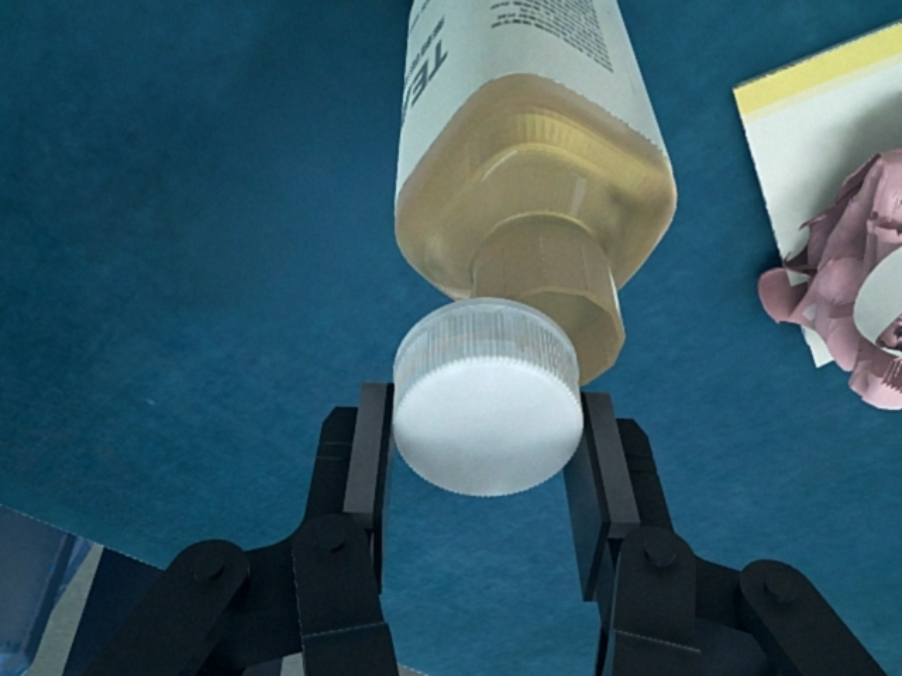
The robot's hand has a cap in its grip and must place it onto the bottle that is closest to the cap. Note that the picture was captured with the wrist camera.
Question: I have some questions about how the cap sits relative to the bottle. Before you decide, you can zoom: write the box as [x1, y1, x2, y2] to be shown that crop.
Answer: [220, 70, 700, 550]
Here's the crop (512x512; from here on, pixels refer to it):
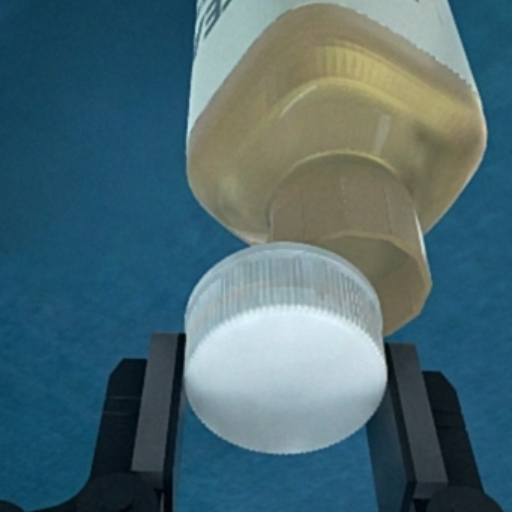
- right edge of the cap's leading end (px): (380, 314)
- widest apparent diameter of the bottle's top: 164 px
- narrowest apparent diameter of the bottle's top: 113 px
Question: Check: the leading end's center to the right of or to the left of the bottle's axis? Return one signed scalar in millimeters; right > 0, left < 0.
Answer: -13.4
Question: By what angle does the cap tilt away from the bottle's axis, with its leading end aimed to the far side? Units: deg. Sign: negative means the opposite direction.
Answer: 8.6
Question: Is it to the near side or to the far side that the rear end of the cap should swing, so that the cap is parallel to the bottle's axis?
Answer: far side
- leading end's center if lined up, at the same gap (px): (351, 314)
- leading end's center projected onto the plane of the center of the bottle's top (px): (281, 299)
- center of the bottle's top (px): (349, 290)
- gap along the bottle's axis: 6.3 mm
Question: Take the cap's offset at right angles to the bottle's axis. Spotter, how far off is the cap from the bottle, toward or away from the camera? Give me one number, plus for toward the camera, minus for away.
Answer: -1.0 mm
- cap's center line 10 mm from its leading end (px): (284, 356)
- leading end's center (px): (282, 322)
